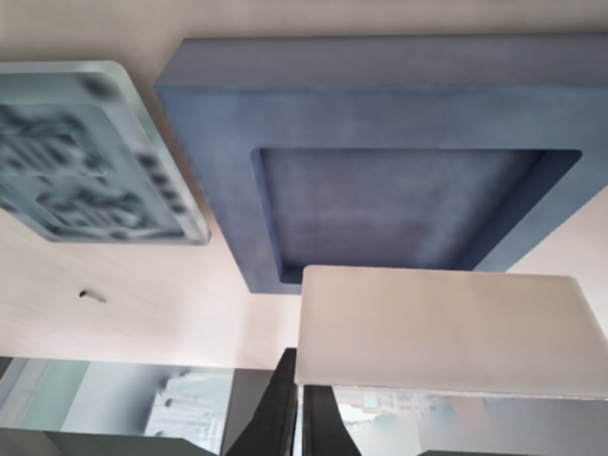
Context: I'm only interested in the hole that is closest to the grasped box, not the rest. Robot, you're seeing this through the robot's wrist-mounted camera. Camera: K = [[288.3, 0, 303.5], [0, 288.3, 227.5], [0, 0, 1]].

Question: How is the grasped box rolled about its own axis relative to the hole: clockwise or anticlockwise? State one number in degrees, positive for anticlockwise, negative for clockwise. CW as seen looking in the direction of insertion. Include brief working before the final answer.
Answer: Across its leading end, its midline runs from (304, 300) to (499, 309)
Matched to the hole, that would run from (304, 301) to (501, 308)
So it's rolled about 2° clockwise
So: -2

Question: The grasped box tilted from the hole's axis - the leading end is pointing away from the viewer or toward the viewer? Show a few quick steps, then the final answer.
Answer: If it were straight, the grasped box would be seen about 70° from end-on
It's seen about 75° from end-on
Its tail end leans 75 - 70 = 5° away from the viewer, so its leading end points toward the viewer
So: toward

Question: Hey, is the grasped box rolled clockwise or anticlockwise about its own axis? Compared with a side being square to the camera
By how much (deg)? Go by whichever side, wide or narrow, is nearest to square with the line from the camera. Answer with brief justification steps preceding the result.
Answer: Across its leading end, its midline runs from (304, 300) to (499, 309)
Square to the camera, that would run from (308, 308) to (513, 300)
So it's rolled about 18° clockwise
So: clockwise, 18 deg

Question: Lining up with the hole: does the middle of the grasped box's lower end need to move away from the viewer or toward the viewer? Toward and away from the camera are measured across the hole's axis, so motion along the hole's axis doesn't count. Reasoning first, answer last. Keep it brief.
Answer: Leading end at (400, 304), hole at (381, 239)
Gap along the axis ≈ 14.9 mm
Pushed straight in, it lands at (396, 273)
Its miss has a component of 35.1 px away from the viewer
Scale that way ≈ 1.15 px/mm
Offset = 35.1 / 1.15 = 30.5 mm
So: toward

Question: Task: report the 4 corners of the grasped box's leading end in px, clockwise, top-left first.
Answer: (303, 263), (580, 274), (454, 327), (304, 321)

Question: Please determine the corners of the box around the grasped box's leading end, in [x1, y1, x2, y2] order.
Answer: [303, 263, 580, 327]

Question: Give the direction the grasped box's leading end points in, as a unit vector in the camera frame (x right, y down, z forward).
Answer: [0.04, -0.87, 0.49]

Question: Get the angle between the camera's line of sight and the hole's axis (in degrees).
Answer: 57 deg
